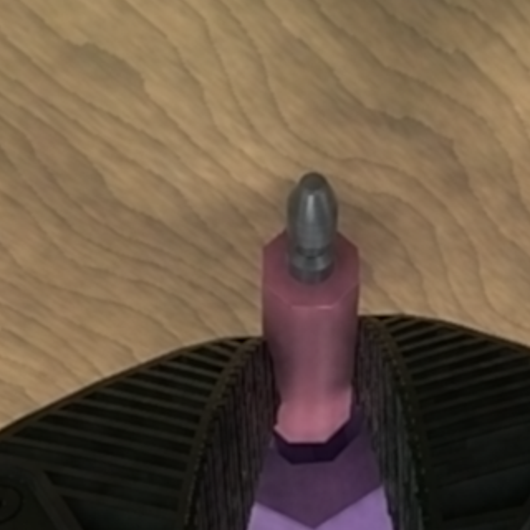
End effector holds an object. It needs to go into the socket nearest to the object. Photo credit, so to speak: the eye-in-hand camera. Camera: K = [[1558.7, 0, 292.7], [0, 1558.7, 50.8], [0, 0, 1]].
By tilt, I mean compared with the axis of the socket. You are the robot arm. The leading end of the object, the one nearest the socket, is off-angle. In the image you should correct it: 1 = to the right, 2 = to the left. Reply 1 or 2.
1

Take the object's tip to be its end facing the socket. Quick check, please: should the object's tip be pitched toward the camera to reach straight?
Yes

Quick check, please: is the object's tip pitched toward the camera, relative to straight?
No
